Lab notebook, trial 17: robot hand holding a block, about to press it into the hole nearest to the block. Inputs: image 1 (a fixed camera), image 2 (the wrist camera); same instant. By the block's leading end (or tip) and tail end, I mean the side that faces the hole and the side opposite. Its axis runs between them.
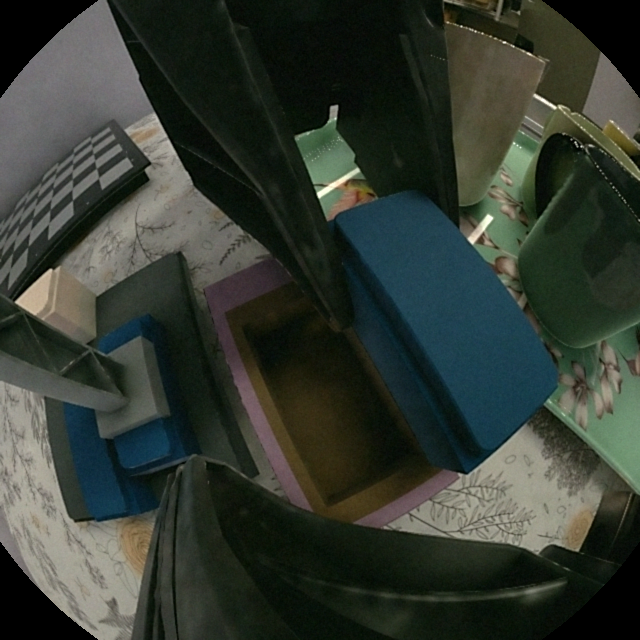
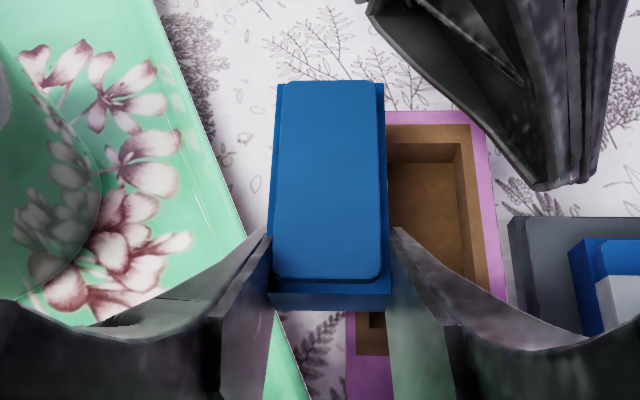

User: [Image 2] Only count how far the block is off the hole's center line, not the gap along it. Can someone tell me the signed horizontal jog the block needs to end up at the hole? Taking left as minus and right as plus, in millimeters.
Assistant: +28 mm
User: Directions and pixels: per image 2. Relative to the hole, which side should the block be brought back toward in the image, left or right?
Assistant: Right
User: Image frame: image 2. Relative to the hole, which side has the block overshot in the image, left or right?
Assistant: Left
